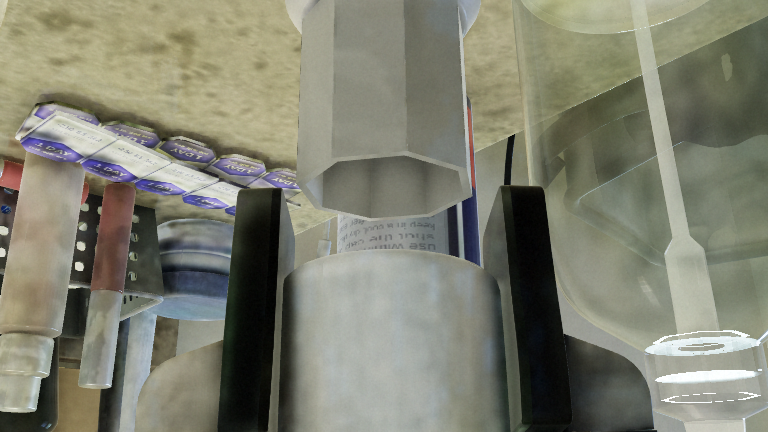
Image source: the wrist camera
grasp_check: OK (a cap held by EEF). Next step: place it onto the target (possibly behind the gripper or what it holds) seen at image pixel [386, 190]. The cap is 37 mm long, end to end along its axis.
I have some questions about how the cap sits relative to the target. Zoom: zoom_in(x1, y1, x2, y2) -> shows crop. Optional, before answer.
zoom_in(170, 42, 560, 432)
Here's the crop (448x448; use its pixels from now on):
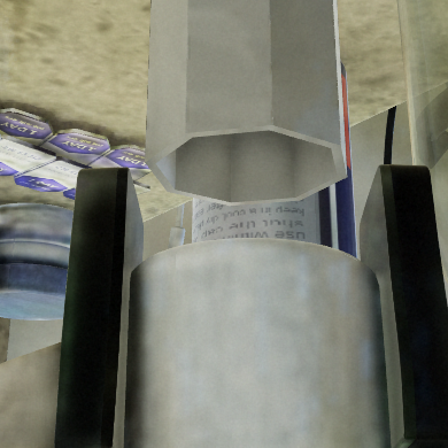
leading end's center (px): [252, 277]
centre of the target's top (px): [248, 170]
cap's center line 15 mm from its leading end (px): [253, 383]
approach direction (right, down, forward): [-0.01, -0.93, 0.36]
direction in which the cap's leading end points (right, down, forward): [0.00, -0.91, 0.42]
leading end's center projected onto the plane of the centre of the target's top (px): [251, 175]
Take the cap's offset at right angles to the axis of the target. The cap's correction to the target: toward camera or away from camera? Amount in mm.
Toward camera, 2.2 mm.
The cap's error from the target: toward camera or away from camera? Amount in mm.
Away from camera, 2.2 mm.
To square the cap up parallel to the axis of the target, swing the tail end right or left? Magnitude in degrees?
0°
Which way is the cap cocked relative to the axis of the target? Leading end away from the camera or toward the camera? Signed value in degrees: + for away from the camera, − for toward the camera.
4
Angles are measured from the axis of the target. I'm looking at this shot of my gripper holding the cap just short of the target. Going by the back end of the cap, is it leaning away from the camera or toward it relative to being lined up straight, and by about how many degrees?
Toward the camera, 4°
